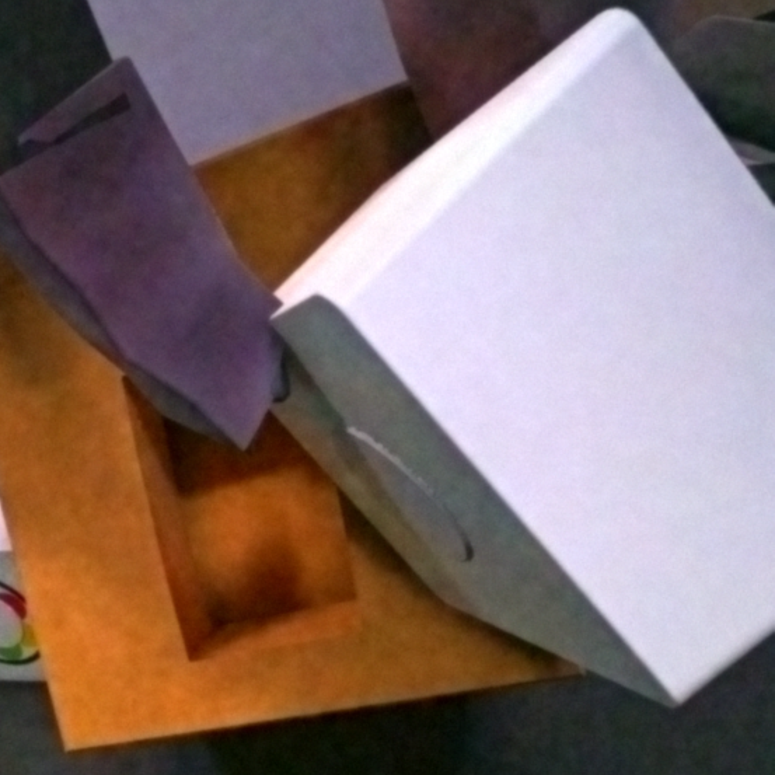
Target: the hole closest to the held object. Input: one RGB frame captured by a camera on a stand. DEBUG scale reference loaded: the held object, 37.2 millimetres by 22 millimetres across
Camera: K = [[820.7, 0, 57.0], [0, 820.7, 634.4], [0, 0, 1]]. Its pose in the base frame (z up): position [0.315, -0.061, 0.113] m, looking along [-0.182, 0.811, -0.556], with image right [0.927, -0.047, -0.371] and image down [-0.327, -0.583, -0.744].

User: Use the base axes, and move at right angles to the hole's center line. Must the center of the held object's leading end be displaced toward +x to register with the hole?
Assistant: No
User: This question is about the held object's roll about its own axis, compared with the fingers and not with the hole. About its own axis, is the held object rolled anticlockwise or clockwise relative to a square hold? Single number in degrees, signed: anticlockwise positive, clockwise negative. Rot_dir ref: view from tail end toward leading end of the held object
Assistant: 18
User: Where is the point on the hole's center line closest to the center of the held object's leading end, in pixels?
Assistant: (231, 507)
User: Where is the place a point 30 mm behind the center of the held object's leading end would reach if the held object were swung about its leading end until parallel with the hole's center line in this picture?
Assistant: (449, 389)
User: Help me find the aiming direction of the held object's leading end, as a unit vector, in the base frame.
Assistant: [-0.08, 0.93, -0.37]
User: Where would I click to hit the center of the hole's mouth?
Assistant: (240, 502)
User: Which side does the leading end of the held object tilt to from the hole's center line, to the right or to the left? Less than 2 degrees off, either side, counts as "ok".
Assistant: Left
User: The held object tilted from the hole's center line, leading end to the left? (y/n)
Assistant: Yes
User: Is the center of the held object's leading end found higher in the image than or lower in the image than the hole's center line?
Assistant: Higher
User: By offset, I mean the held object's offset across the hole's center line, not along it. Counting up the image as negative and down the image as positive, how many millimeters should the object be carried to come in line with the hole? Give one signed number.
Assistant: +11 mm
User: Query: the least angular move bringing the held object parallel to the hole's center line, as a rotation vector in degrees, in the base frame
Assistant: [-7, -6, -14]
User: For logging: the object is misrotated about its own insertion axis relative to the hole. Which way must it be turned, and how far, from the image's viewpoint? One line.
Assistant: clockwise 29 degrees
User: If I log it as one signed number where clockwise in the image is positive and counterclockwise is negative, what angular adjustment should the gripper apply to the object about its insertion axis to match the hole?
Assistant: 29°
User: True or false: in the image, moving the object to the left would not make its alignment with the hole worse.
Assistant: True
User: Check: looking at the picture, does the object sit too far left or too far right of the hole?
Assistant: Too far right
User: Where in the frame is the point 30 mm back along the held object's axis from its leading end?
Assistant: (584, 395)
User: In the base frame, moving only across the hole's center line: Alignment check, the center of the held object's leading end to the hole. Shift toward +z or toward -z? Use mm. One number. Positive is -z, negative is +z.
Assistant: 5
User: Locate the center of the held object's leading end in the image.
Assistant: (410, 407)
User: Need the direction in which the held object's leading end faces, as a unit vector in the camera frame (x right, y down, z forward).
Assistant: [0.02, -0.24, 0.97]
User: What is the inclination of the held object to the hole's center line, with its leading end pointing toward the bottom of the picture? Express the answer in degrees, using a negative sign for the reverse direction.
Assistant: -1
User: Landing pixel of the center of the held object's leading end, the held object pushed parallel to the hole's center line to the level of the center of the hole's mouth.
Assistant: (403, 410)
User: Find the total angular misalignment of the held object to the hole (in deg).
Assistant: 17 degrees
